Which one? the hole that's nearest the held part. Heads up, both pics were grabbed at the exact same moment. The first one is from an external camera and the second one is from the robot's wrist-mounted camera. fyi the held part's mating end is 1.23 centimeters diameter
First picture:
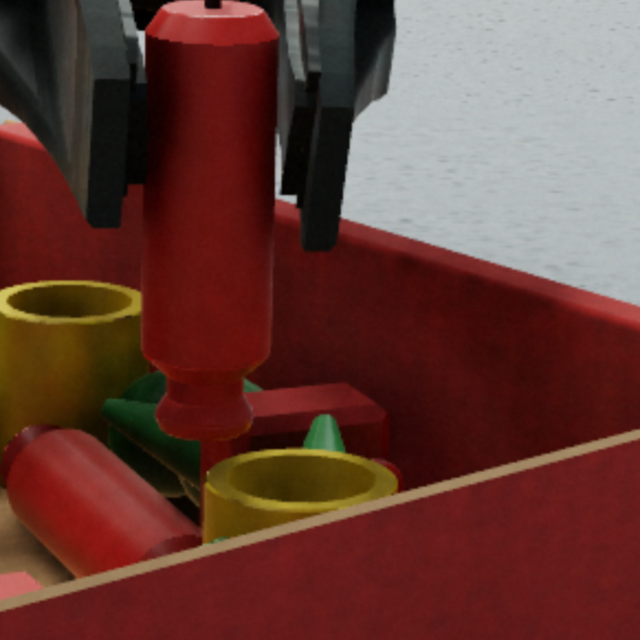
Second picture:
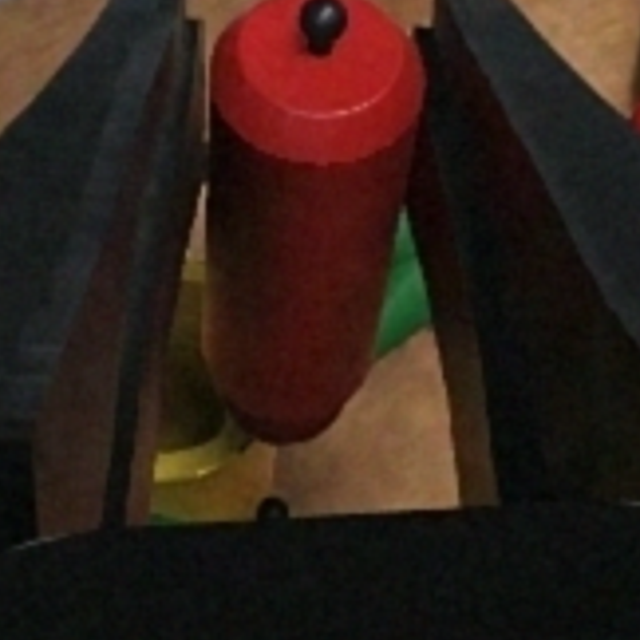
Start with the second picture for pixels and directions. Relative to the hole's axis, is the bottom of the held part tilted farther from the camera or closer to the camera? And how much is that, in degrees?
0.3 deg closer
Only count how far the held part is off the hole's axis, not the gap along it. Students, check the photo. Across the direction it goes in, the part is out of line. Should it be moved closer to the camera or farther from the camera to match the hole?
Farther
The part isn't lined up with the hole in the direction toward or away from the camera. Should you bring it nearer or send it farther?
Farther
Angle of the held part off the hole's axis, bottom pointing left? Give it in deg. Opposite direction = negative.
-0.3
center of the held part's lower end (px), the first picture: (204, 428)
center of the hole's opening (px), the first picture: (301, 478)
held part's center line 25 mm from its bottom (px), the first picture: (208, 234)
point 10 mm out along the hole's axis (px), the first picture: (303, 401)
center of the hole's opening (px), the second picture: (167, 361)
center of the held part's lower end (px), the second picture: (283, 390)
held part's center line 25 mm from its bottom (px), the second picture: (298, 253)
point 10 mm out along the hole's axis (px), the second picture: (166, 312)
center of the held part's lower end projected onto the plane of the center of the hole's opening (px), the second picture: (280, 414)
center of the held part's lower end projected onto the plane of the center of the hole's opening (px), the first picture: (203, 466)
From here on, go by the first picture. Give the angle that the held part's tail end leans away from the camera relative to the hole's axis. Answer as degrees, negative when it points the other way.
-0.3
